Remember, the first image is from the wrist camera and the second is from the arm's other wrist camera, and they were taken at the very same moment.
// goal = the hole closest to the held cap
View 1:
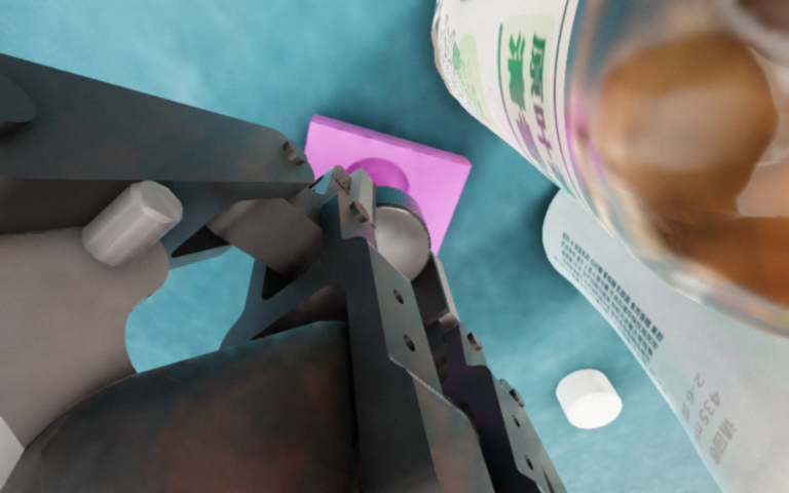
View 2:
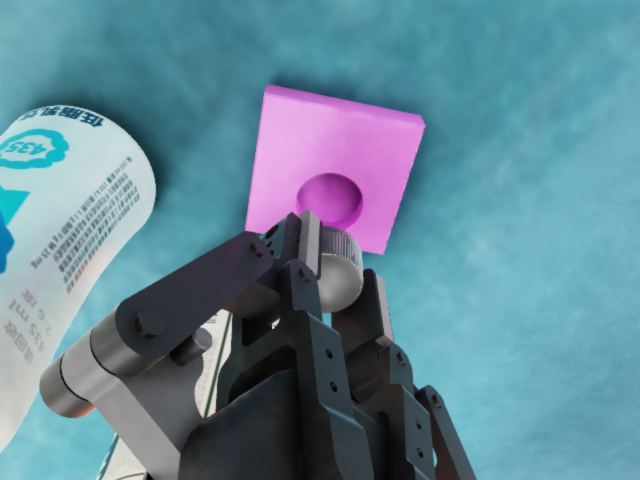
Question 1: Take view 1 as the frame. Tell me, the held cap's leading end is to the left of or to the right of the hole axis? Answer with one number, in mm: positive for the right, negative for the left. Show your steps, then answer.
Leading end at (381, 227), hole at (374, 193)
Gap along the axis ≈ 39.3 mm
Pushed straight in, it lands at (380, 187)
Its miss has a component of 6.2 px to the right
Scale that way ≈ 2.34 px/mm
Offset = 6.2 / 2.34 = 2.6 mm
So: 2.6
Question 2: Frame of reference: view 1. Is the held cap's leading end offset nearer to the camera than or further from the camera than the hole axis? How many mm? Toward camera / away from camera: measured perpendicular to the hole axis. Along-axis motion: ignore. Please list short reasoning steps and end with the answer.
View 1: leading end at (381, 227), hole at (374, 193)
View 2: leading end at (324, 257), hole at (329, 204)
Let g be the gap along the axis, d the offset away from view 1's camera, and s the offset to the right in view 1
s ≈ 2.7 mm
In view 1 it looks 11.6 mm out along the axis: 0.36 g + 0.93 d - 0.02 s = 11.6
In view 2 it looks 20.9 mm out along the axis: 0.47 g - 0.88 d + 0.04 s = 20.9
Solving: g = 39.3 mm, d = -2.7 mm
So: 2.7 mm nearer
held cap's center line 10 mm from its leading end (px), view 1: (382, 240)
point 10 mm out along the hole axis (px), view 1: (373, 201)
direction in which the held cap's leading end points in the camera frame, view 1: [-0.07, -0.45, 0.89]
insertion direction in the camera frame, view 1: [-0.04, -0.48, 0.88]
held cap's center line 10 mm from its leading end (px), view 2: (323, 272)
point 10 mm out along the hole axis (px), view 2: (329, 214)
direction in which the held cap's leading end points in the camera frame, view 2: [0.03, -0.57, 0.82]
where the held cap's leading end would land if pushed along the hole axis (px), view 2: (324, 209)
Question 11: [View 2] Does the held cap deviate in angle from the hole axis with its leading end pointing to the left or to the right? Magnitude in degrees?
2° right
